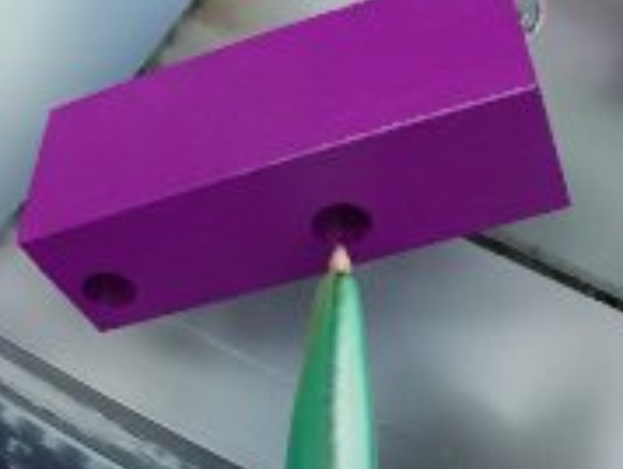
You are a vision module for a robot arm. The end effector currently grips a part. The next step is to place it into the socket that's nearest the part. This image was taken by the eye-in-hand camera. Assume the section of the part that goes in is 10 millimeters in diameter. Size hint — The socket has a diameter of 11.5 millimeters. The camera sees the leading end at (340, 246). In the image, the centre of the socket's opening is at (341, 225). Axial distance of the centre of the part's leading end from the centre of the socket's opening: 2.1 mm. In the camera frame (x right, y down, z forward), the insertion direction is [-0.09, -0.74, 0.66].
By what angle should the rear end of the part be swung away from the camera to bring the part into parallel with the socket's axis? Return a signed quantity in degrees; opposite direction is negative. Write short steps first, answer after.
If it were straight, the part would be seen about 49° from end-on
It's seen about 57° from end-on
Its rear end leans 57 - 49 = 8° further from the camera, so its leading end points nearer to the camera
Answer: -8
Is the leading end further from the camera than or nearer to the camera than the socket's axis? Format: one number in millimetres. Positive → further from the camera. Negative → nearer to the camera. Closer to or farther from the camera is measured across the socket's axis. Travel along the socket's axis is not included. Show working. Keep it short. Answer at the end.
Leading end at (340, 246), socket at (341, 225)
Gap along the axis ≈ 2.1 mm
Pushed straight in, it lands at (339, 238)
Its miss has a component of 12.8 px further from the camera
Scale that way ≈ 3.51 px/mm
Offset = 12.8 / 3.51 = 3.6 mm
Answer: +3.6
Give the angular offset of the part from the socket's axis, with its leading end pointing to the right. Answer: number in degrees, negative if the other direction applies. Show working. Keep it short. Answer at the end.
Leading end at (340, 246)
30 mm back along its center line: (334, 391)
If it were straight, that would be at (348, 381)
The difference has a component of 14.8 px to the left
At about 5.86 px/mm, that's 14.8 / 5.86 = 2.5 mm
Its rear end leans asin(2.5 / 30) = 5° that way, so its leading end points to the right
Answer: +5
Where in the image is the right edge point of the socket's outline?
(372, 223)
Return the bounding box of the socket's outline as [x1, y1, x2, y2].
[310, 203, 372, 245]
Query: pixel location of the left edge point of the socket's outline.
(310, 226)
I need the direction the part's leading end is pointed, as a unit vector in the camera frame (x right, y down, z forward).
[0.00, -0.82, 0.57]
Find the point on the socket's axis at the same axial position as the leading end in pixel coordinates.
(342, 233)
